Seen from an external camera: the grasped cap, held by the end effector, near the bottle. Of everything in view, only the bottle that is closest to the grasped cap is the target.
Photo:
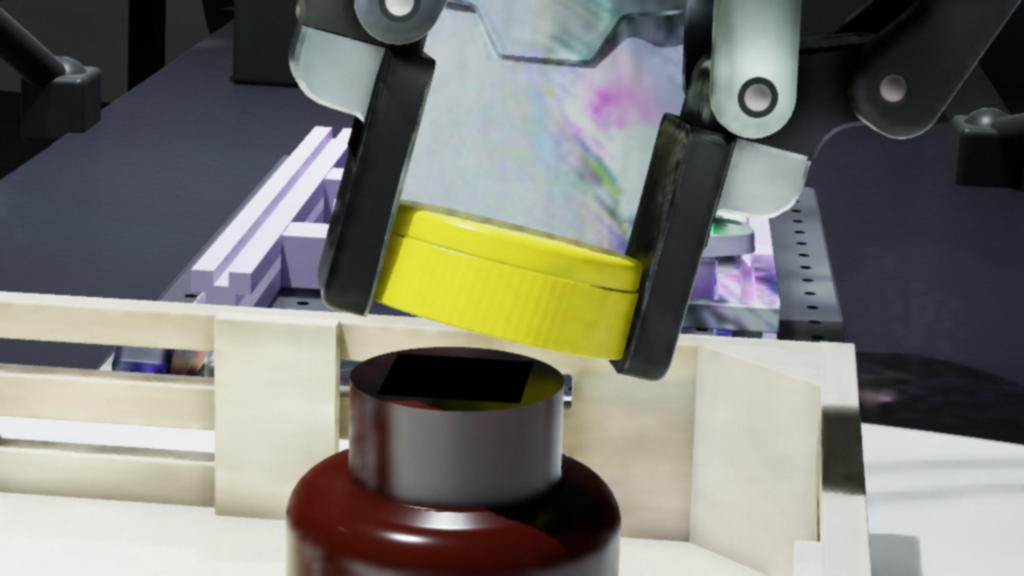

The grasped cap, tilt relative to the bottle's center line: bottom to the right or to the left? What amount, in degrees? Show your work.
Bottom at (491, 324)
10 mm back along its center line: (508, 259)
If it were straight, that would be at (493, 259)
The difference has a component of 14.9 px to the right
At about 6.81 px/mm, that's 14.9 / 6.81 = 2.2 mm
Its upper end leans asin(2.2 / 10) = 13° that way, so its bottom points to the left
Answer: 13° left
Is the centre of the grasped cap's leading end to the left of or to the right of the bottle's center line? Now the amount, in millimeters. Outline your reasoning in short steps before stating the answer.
Bottom at (491, 324), bottle at (457, 377)
Gap along the axis ≈ 9.0 mm
Pushed straight on, it lands at (490, 382)
Its miss has a component of 33.2 px to the right
Scale that way ≈ 6.71 px/mm
Offset = 33.2 / 6.71 = 4.9 mm
Answer: 4.9 mm right
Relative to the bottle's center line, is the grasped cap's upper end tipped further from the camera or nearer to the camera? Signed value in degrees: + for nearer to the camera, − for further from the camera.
-11
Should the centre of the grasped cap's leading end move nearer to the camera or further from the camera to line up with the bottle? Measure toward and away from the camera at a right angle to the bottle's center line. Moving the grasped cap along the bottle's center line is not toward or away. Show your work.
Bottom at (491, 324), bottle at (457, 377)
Gap along the axis ≈ 9.0 mm
Pushed straight on, it lands at (490, 382)
Its miss has a component of 3.9 px nearer to the camera
Scale that way ≈ 2.03 px/mm
Offset = 3.9 / 2.03 = 1.9 mm
Answer: Further
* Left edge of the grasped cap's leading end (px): (360, 291)
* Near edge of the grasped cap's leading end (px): (498, 339)
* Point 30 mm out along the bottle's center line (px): (462, 181)
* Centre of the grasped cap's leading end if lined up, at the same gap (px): (458, 320)
